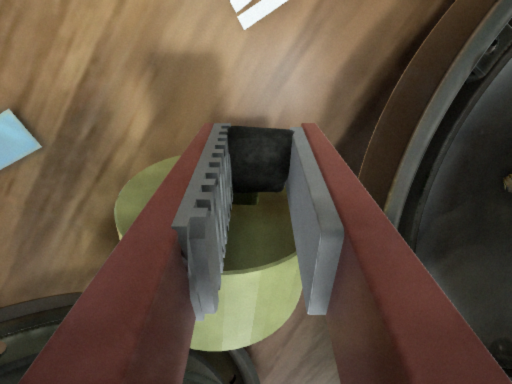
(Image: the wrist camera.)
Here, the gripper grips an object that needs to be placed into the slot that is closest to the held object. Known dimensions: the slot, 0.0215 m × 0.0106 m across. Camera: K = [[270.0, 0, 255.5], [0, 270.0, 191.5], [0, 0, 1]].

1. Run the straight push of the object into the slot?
Not yet. Tilt the object's tail end 18 degrees further from the camera, pivoting on its leading end. Move the object 9.5 mm to the left and 2.5 mm further from the camera. Then slide it straight in.

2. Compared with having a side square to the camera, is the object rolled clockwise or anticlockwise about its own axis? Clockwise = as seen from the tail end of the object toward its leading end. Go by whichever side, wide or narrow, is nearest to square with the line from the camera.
anticlockwise

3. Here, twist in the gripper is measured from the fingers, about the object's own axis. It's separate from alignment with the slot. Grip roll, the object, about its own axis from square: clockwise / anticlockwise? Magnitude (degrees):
1 degree anticlockwise
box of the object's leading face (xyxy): [229, 182, 282, 196]
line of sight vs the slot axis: 56 degrees
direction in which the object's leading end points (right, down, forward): [-0.08, 0.63, 0.78]
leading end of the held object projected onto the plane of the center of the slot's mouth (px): [254, 200]
